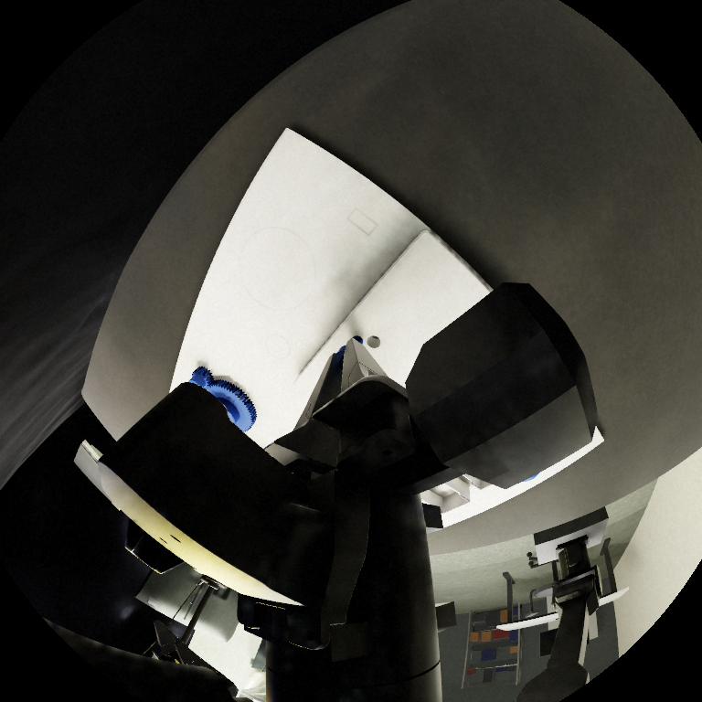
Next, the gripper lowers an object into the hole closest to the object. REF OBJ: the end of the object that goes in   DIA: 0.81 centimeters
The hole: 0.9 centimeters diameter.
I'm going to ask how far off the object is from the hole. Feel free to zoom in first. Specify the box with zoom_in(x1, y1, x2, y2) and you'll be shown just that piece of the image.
zoom_in(300, 290, 400, 390)
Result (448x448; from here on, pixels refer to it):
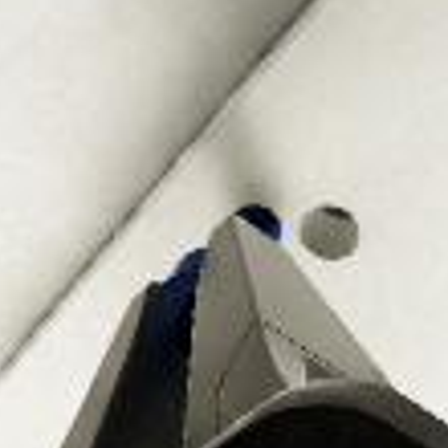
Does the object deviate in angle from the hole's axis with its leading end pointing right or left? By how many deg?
Can't tell exactly from this view: probably between 24.0° left and 13.0° right. I'd look again from closer, or from another side.
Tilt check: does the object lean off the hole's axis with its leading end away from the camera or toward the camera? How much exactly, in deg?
Unclear from this view: probably between 19.0° toward and 18.0° away. A closer look or another angle would help.
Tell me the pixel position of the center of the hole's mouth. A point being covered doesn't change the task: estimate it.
(329,233)
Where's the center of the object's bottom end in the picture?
(256,228)
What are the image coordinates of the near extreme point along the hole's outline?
(339,207)
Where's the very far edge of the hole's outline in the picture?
(319,257)
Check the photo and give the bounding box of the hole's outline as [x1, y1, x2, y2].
[299, 205, 359, 260]
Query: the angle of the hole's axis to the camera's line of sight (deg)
28.4°
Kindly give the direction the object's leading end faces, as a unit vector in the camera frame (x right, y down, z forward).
[0.27, -0.42, 0.87]
